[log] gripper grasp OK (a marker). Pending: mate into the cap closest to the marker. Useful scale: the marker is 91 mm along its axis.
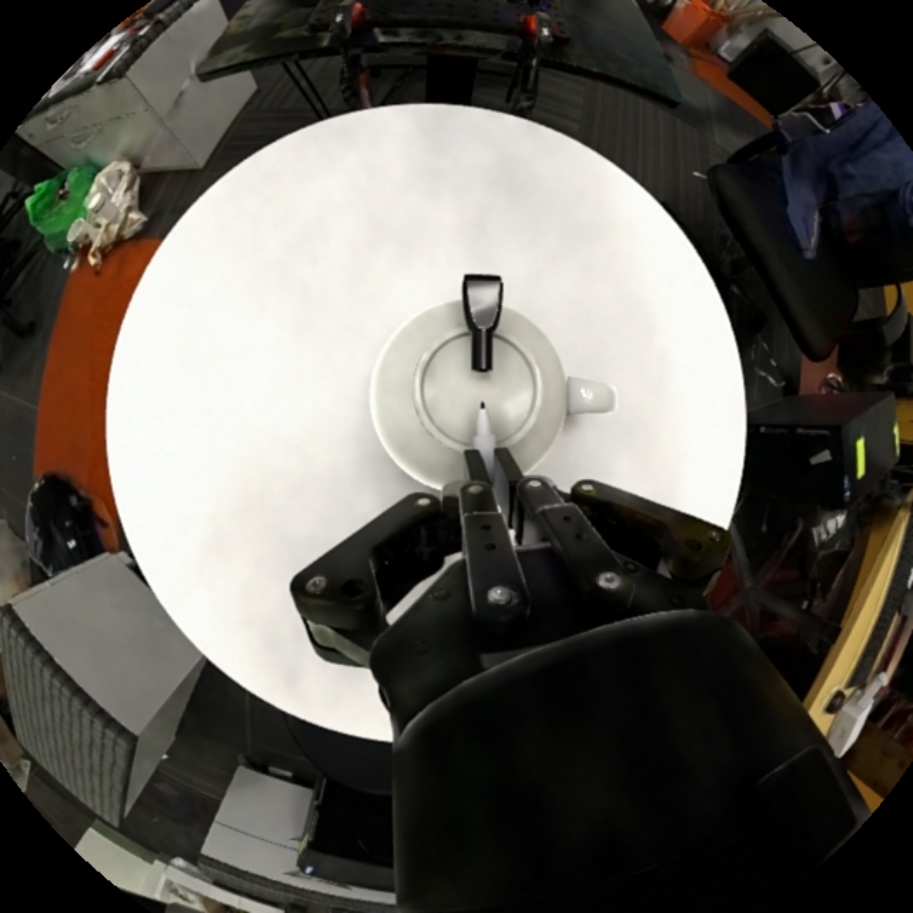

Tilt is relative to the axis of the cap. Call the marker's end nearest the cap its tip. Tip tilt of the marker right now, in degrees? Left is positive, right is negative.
+4°

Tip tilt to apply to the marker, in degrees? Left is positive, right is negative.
-4°

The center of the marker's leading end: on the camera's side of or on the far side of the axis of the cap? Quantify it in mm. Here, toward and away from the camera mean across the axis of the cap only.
Unclear from this view: somewhere between 7.0 mm to the camera's side and 13.0 mm to the far side. A closer look or another angle would help.
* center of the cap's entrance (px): (481, 370)
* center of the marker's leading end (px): (482, 400)
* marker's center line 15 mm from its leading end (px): (484, 433)
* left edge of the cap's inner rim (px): (473, 370)
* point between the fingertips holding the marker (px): (484, 467)
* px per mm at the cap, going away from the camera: 0.3
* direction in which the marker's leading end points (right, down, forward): [-0.06, -0.99, -0.14]
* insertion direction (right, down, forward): [0.01, -1.00, -0.09]
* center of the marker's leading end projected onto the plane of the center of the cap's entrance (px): (482, 369)
